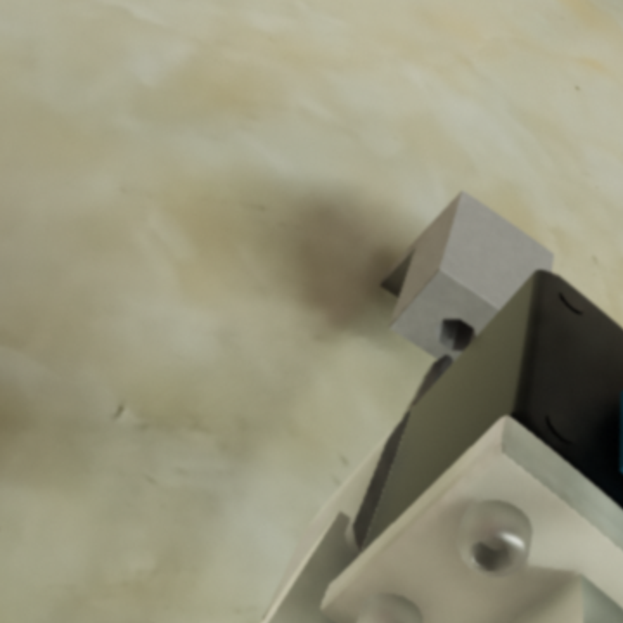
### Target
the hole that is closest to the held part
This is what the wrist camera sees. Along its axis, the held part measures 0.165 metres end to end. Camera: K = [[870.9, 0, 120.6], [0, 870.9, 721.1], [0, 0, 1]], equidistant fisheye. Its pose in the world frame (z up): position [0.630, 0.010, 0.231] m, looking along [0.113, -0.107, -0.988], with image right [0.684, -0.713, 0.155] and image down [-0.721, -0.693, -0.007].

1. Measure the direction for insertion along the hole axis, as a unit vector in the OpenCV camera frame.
[0.39, -0.87, 0.31]
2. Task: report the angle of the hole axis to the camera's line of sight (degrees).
40°
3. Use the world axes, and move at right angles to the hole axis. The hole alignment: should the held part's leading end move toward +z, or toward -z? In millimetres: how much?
+z, 2.1 mm
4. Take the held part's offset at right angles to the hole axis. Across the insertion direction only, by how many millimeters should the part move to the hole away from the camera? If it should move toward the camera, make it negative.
-2.3 mm
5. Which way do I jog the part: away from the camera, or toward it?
toward
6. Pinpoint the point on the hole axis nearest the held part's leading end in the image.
[451, 350]
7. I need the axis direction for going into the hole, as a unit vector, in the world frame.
[0.93, 0.29, -0.24]
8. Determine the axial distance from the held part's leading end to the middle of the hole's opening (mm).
5.0 mm
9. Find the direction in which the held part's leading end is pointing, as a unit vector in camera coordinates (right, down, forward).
[0.51, -0.86, 0.05]
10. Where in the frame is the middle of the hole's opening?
[455, 335]
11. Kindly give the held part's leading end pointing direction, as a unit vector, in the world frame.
[0.97, 0.23, 0.04]
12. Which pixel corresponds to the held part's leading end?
[448, 357]
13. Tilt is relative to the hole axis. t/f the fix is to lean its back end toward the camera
true
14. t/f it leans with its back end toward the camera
false
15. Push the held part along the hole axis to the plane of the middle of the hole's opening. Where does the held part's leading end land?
[453, 342]
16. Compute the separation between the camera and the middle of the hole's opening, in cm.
18.9 cm
